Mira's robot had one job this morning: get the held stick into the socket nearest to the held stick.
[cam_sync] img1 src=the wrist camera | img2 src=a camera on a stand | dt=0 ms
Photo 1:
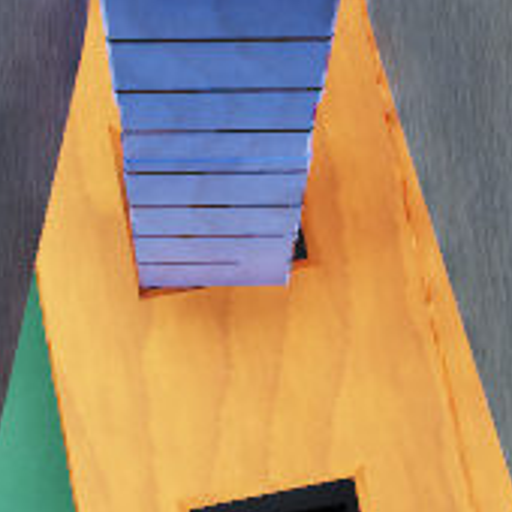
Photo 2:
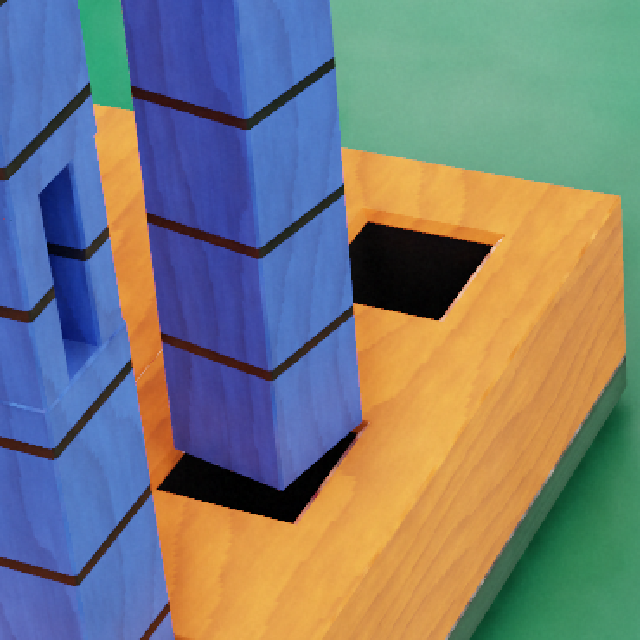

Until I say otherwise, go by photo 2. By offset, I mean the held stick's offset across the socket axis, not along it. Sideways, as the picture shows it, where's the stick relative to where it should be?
Too far right

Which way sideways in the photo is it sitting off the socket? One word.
right

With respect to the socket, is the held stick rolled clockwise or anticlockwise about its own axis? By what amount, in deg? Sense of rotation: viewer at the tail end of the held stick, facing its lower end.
10 degrees clockwise

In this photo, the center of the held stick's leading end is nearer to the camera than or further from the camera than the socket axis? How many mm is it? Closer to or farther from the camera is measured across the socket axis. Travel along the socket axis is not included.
1.6 mm further

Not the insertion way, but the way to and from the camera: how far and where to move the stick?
1.6 mm closer to the camera

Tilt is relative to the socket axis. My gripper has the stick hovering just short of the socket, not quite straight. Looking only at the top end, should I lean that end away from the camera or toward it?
Toward the camera.

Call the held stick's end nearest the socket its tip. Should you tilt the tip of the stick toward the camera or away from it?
away

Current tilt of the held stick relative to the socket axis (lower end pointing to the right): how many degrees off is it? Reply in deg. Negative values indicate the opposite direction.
-1
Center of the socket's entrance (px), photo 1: [213, 192]
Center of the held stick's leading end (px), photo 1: [213, 212]
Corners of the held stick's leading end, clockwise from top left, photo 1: [139, 140], [285, 138], [288, 285], [140, 287]
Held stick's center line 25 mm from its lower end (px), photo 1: [214, 161]
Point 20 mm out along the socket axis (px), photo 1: [212, 142]
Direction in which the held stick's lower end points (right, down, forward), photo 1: [-0.01, 0.35, 0.94]
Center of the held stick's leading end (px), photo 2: [268, 436]
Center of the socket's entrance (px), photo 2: [256, 453]
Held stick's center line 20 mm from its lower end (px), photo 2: [251, 271]
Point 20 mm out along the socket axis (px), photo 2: [236, 293]
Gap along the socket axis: 0.9 mm
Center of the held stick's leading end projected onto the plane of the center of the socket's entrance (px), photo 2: [268, 442]
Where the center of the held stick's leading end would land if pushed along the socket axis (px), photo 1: [213, 214]

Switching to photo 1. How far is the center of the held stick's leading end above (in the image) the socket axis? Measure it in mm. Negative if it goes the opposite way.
-2.1

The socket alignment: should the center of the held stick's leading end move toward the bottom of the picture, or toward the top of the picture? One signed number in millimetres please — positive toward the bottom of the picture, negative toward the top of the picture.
-2.1
